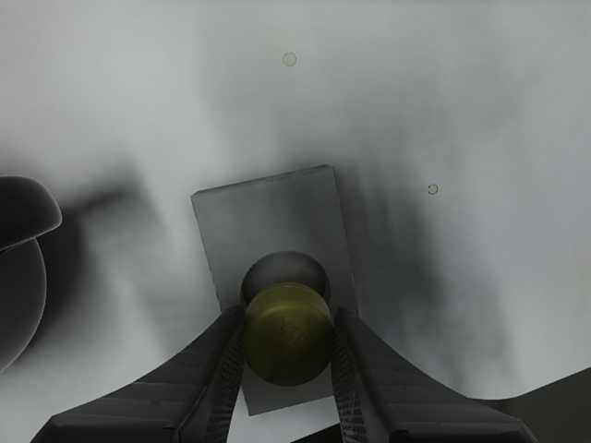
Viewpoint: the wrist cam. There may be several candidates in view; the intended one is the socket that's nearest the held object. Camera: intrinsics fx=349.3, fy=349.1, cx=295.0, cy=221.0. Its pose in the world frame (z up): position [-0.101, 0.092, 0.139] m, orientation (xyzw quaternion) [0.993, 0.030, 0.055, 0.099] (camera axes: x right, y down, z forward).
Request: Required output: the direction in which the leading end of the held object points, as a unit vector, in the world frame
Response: [0.07, -0.02, -1.00]

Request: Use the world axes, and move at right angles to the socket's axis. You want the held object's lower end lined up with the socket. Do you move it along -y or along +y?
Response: +y

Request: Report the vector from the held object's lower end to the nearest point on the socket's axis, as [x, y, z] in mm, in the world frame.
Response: [-0.6, 8.1, 0.0]

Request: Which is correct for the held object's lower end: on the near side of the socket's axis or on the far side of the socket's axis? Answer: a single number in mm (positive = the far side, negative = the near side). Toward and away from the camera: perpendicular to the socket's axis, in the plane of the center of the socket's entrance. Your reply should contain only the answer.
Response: +8.0

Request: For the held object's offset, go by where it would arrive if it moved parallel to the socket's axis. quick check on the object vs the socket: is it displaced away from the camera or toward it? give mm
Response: away from the camera, 8.0 mm

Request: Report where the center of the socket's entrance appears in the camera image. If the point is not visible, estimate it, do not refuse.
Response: [286, 294]

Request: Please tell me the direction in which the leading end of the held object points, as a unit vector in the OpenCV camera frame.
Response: [-0.04, -0.18, 0.98]

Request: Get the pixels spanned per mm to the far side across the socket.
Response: 2.5

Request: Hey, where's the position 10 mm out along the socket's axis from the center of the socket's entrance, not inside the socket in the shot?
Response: [288, 305]

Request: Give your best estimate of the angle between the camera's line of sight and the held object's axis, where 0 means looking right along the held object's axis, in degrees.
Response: 26 deg

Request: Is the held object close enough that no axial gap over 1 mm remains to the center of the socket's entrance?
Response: no

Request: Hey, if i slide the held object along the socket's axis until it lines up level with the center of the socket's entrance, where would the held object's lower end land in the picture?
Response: [286, 314]
